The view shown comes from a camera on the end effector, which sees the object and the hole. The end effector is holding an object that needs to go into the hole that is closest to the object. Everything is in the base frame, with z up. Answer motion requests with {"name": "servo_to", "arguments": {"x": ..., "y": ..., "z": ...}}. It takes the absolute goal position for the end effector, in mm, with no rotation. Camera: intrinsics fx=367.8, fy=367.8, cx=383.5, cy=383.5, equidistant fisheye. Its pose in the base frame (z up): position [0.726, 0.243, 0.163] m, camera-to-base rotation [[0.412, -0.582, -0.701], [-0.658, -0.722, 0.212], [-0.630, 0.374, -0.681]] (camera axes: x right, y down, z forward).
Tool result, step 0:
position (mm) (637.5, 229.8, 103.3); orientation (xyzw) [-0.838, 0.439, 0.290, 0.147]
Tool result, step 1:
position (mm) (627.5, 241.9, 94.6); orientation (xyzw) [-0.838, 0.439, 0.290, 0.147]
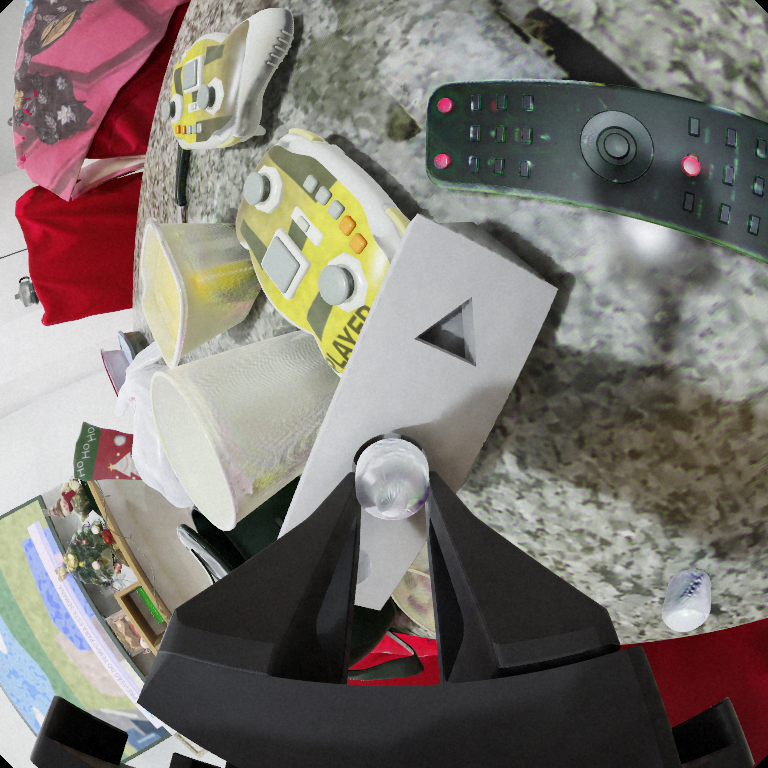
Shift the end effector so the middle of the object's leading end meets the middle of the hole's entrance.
{"name": "servo_to", "arguments": {"x": 622.1, "y": 242.9, "z": 91.0}}

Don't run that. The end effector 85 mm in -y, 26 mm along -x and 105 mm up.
{"name": "servo_to", "arguments": {"x": 601.5, "y": 156.9, "z": 199.6}}
